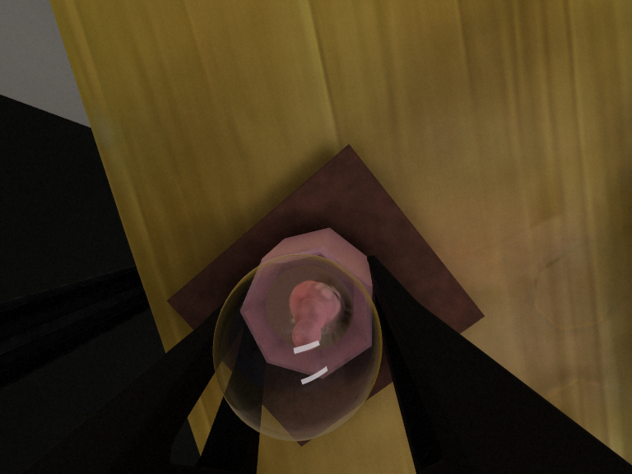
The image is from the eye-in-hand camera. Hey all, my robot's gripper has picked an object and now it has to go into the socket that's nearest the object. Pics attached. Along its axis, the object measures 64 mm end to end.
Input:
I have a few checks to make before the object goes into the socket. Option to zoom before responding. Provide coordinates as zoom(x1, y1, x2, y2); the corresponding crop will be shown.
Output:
zoom(180, 200, 450, 470)
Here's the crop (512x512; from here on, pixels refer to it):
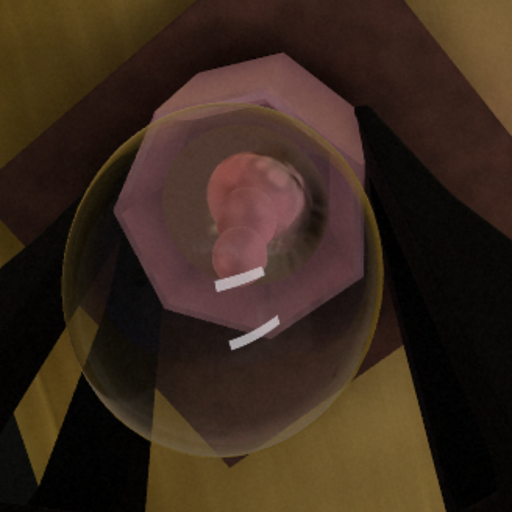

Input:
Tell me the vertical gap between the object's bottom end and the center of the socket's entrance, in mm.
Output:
2.4 mm

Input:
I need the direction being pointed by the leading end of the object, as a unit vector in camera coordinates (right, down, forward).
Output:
[0.12, -0.11, 0.99]

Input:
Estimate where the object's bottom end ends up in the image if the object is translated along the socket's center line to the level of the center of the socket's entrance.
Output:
[262, 146]

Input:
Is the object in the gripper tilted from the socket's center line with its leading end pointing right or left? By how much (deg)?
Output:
right, 5°

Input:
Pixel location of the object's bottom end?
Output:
[262, 149]

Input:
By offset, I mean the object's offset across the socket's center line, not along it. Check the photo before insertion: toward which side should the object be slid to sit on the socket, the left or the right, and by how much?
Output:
The left, 0.8 mm

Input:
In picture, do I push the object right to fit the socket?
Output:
No

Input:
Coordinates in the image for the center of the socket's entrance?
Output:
[259, 155]

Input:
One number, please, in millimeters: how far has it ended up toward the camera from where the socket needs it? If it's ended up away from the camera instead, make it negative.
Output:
+2.4 mm

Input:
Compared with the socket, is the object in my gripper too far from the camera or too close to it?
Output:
It's too close to the camera.

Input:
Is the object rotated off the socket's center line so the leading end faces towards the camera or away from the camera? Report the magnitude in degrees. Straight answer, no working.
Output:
0°

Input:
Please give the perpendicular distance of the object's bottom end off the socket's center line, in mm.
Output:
2.5 mm
